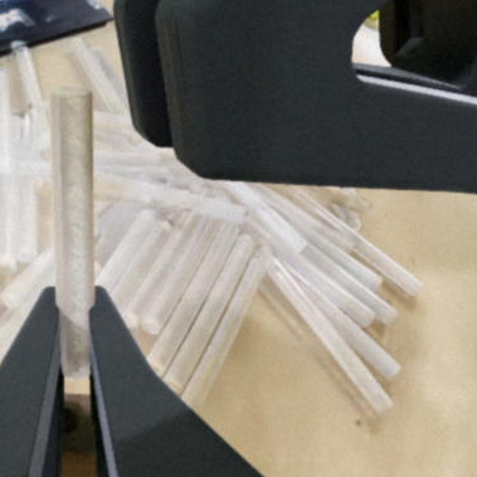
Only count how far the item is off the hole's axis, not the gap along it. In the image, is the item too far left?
No

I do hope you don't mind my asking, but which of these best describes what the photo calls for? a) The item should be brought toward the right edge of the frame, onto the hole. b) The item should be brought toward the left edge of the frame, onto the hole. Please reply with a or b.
b

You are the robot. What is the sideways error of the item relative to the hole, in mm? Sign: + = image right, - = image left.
+3 mm

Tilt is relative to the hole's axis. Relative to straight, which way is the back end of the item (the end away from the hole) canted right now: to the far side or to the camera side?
Far side

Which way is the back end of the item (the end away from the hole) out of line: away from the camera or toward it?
Away from the camera

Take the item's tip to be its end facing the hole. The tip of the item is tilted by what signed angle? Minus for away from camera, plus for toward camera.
+3.9°
